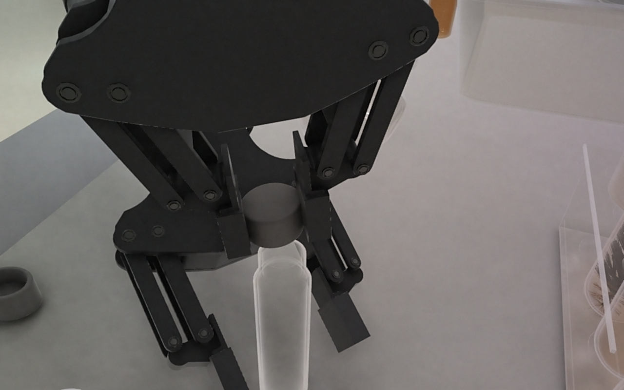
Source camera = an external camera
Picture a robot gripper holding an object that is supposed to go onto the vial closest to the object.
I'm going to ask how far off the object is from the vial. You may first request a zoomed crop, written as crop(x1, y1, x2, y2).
crop(230, 190, 340, 300)
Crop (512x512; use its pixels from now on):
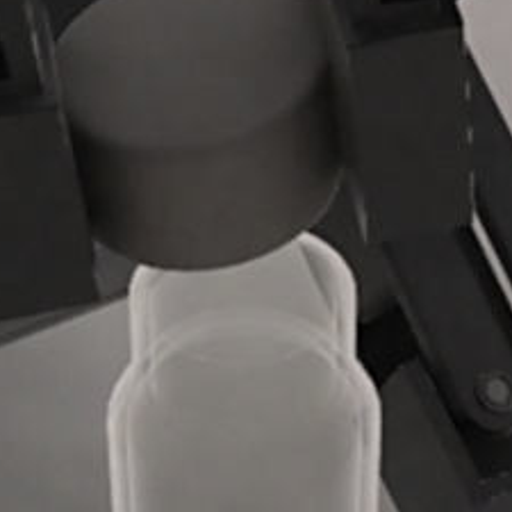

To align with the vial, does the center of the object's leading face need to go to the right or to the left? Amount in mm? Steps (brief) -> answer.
Bottom at (209, 175), vial at (243, 277)
Gap along the axis ≈ 3.0 mm
Pushed straight on, it lands at (209, 206)
Its miss has a component of 33.1 px to the left
Scale that way ≈ 13.67 px/mm
Offset = 33.1 / 13.67 = 2.4 mm
Answer: Right, 2.4 mm

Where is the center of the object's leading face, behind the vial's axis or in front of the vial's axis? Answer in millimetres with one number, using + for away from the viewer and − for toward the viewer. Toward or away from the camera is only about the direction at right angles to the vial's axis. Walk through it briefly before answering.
Bottom at (209, 175), vial at (243, 277)
Gap along the axis ≈ 3.0 mm
Pushed straight on, it lands at (209, 206)
Its miss has a component of 71.9 px away from the viewer
Scale that way ≈ 9.06 px/mm
Offset = 71.9 / 9.06 = 7.9 mm
Answer: 7.9

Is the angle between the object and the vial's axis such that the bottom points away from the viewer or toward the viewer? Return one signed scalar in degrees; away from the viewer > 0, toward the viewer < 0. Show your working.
If it were straight, the object would be seen about 50° from end-on
It's seen about 46° from end-on
Its top leans 50 - 46 = 4° toward the viewer, so its bottom points away from the viewer
Answer: 4

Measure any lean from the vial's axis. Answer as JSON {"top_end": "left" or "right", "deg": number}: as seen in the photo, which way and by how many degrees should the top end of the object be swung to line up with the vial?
{"top_end": "right", "deg": 6}
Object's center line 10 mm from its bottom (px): (191, 75)
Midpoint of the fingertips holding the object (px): (212, 185)
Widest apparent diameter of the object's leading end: 276 px
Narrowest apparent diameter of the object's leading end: 189 px
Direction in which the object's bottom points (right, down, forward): [0.08, 0.75, 0.65]
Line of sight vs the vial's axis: 48 degrees
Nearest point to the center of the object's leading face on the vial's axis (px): (243, 246)
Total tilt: 8 degrees
